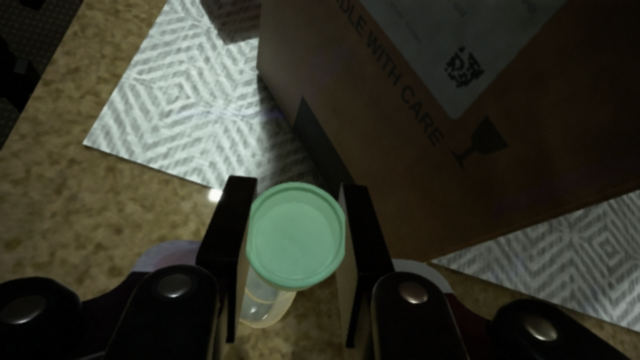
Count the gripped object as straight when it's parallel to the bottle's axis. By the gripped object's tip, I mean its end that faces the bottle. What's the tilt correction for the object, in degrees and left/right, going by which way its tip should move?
6° left
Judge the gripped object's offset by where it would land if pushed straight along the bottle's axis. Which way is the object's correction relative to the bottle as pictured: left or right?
Left
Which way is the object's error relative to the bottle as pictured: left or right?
Right
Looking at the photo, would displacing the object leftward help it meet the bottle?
Yes
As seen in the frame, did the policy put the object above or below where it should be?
Above
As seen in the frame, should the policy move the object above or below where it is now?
Below
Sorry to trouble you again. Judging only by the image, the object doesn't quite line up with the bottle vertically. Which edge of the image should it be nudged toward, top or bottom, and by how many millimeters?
Bottom, 5 mm
